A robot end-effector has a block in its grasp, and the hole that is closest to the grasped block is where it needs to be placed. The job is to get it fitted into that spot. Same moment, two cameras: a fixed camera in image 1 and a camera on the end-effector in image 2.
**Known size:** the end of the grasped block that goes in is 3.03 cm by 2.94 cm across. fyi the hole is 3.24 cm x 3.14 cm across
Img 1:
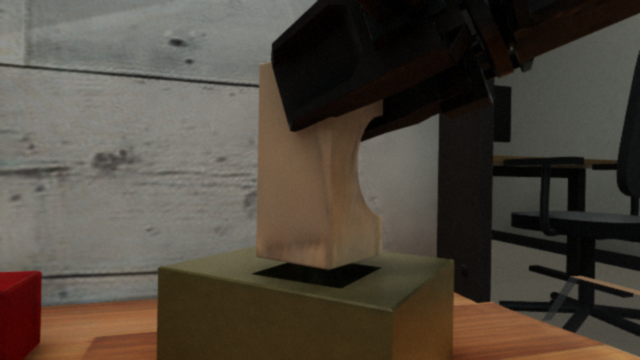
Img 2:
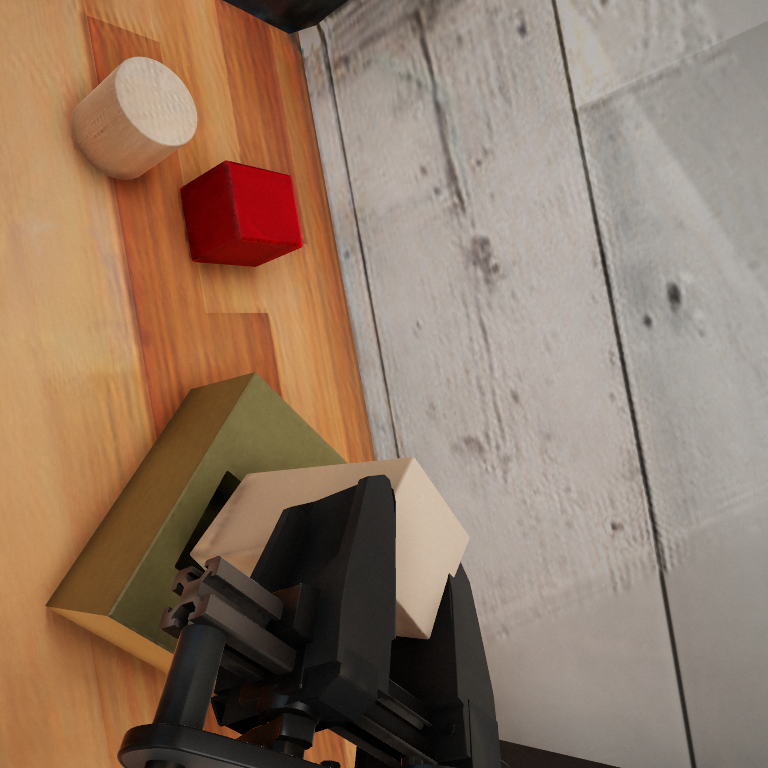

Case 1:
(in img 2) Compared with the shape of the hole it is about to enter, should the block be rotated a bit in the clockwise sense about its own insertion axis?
No

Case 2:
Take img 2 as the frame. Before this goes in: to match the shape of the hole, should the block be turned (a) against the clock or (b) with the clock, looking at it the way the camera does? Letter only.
a

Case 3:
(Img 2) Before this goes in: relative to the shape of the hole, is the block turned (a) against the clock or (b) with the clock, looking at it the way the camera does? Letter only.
b
